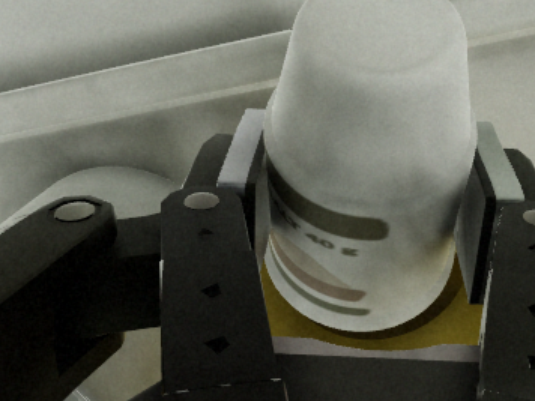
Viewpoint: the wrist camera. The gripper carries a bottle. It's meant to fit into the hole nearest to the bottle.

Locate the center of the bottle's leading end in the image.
[358, 243]
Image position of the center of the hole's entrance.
[374, 249]
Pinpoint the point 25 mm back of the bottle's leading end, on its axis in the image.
[364, 181]
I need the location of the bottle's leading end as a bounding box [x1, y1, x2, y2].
[263, 166, 453, 333]
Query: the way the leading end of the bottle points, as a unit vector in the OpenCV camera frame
[-0.03, 0.60, 0.80]
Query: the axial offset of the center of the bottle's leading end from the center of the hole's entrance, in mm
7.5
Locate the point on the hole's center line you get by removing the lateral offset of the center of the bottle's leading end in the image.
[369, 233]
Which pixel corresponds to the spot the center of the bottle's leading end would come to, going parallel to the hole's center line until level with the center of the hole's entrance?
[363, 259]
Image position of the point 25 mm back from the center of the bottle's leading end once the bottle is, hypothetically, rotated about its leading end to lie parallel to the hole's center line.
[339, 182]
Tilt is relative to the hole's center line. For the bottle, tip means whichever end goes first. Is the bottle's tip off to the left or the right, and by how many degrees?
The left, 11°
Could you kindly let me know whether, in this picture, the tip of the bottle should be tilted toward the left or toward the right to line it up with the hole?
The tip should be tilted toward the right.
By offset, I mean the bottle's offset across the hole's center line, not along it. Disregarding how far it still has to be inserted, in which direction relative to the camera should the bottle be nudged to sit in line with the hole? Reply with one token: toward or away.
away
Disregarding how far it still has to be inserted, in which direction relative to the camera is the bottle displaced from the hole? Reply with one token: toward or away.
toward
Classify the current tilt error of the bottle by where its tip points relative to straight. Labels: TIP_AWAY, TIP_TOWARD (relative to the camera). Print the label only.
TIP_AWAY
